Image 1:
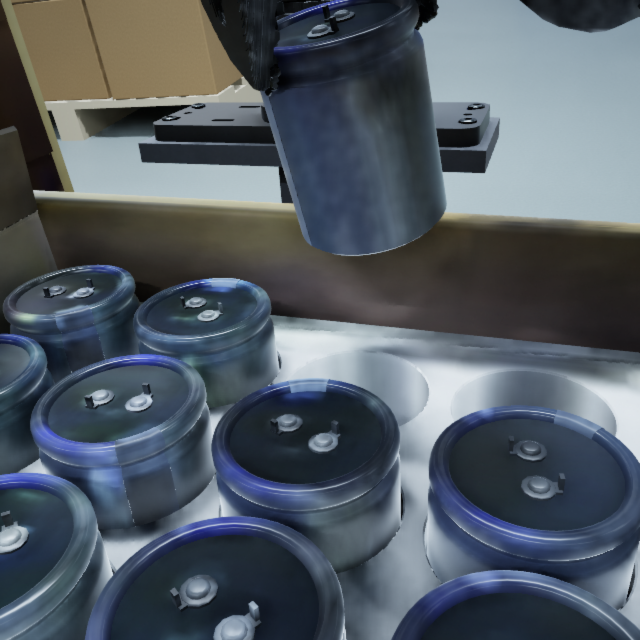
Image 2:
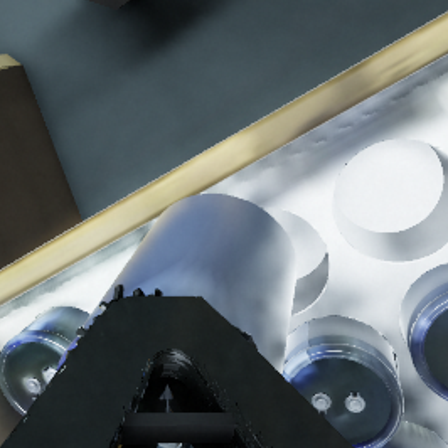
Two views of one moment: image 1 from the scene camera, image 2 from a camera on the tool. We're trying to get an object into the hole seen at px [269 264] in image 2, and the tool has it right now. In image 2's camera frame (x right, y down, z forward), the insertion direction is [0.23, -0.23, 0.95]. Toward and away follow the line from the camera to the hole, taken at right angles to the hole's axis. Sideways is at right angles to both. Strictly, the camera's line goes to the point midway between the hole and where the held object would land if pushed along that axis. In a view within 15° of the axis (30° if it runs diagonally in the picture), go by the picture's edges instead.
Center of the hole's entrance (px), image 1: [355, 388]
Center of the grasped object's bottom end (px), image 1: [373, 217]
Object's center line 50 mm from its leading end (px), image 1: [329, 19]
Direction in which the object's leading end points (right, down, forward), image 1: [0.24, 0.78, 0.58]
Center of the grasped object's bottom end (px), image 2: [221, 259]
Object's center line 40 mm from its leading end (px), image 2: [174, 377]
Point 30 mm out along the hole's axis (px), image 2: [257, 301]
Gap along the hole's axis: 42.4 mm
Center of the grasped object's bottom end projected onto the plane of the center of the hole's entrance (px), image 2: [247, 217]
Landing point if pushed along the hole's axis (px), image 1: [376, 355]

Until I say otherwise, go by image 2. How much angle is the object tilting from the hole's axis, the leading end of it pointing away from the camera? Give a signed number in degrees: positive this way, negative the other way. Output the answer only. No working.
-12

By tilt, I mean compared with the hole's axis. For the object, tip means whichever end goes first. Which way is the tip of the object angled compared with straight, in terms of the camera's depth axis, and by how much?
Toward the camera, 12°

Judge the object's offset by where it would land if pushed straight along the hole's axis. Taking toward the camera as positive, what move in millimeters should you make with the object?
-12.1 mm

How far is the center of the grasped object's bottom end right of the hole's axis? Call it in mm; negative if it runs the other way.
-13.3

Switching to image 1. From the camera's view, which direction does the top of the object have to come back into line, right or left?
Right

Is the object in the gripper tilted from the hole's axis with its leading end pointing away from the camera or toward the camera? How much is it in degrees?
Away, 8 deg

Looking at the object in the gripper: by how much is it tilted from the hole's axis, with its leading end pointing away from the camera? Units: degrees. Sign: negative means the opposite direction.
8

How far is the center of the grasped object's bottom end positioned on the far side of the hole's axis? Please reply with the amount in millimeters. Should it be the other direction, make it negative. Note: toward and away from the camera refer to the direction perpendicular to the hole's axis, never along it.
16.8
